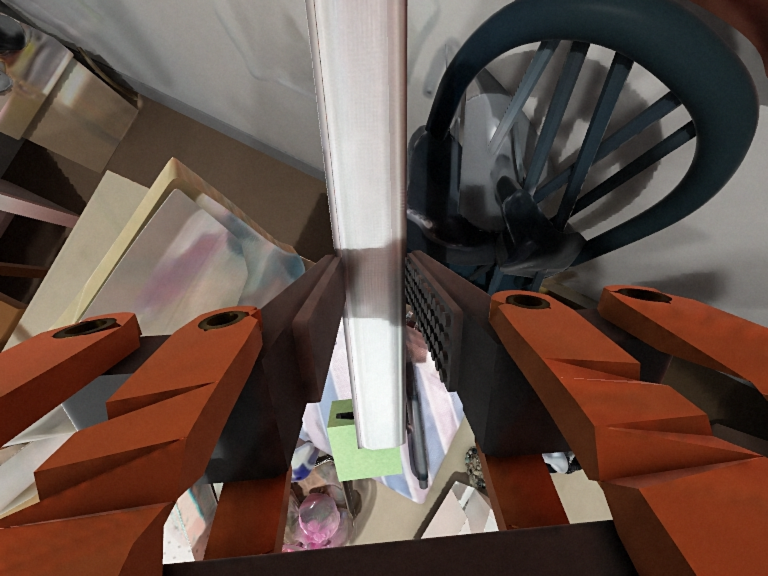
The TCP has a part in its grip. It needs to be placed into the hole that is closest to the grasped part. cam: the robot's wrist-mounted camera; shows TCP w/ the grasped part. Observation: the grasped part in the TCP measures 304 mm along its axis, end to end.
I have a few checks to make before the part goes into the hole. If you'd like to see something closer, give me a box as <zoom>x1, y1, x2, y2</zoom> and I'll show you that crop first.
<zoom>210, 250, 500, 540</zoom>
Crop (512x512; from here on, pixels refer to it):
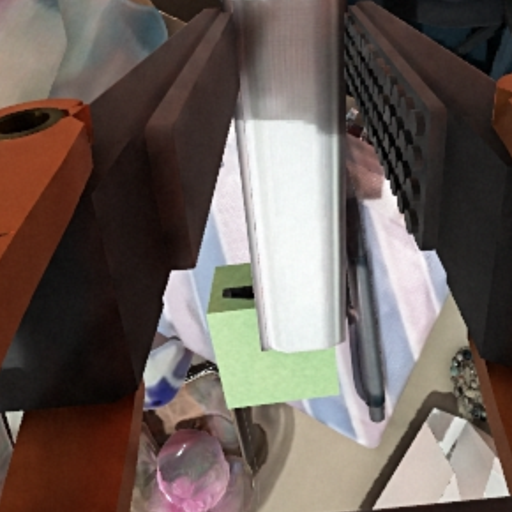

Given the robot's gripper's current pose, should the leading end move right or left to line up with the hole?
left

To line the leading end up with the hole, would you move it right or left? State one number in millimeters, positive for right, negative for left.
-10

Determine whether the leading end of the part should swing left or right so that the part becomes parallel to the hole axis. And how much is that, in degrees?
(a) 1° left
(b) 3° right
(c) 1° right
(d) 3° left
b

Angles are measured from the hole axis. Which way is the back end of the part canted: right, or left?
It's canted right.

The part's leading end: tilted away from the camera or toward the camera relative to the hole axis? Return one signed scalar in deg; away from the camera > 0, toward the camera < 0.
4

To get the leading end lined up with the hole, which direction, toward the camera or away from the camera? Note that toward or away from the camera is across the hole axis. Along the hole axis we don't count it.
away

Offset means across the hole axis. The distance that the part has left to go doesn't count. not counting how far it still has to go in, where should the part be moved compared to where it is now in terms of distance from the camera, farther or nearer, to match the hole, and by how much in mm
farther, 31 mm

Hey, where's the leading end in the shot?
(303, 346)

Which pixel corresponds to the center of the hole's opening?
(268, 290)

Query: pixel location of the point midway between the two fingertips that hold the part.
(291, 48)

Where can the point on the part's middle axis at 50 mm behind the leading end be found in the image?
(297, 243)

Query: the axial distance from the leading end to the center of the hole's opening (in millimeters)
3 mm

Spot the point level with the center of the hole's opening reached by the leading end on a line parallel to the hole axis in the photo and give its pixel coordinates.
(304, 352)

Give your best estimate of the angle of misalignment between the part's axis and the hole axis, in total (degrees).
4°

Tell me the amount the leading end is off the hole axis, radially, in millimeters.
33 mm
